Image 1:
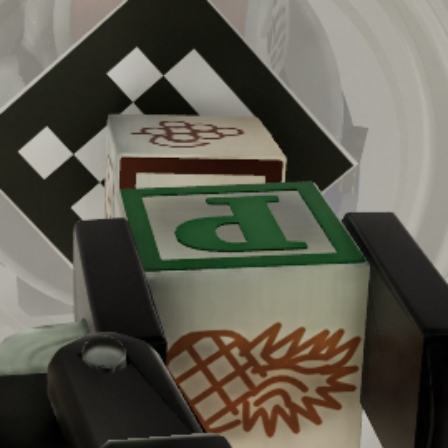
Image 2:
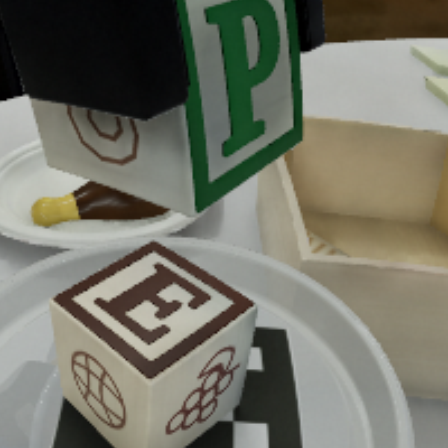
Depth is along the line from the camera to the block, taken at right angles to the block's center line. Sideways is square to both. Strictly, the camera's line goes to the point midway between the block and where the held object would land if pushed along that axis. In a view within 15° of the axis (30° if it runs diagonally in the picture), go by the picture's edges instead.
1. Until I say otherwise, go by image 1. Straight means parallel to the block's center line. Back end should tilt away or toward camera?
toward
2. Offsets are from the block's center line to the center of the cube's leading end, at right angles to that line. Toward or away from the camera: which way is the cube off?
Toward the camera
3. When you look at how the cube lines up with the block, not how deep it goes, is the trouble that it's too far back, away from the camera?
No
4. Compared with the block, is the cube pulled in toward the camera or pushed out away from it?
Pulled in
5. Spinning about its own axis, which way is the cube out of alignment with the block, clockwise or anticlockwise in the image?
It's out anticlockwise.
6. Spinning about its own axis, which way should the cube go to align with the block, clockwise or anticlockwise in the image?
It should go clockwise.
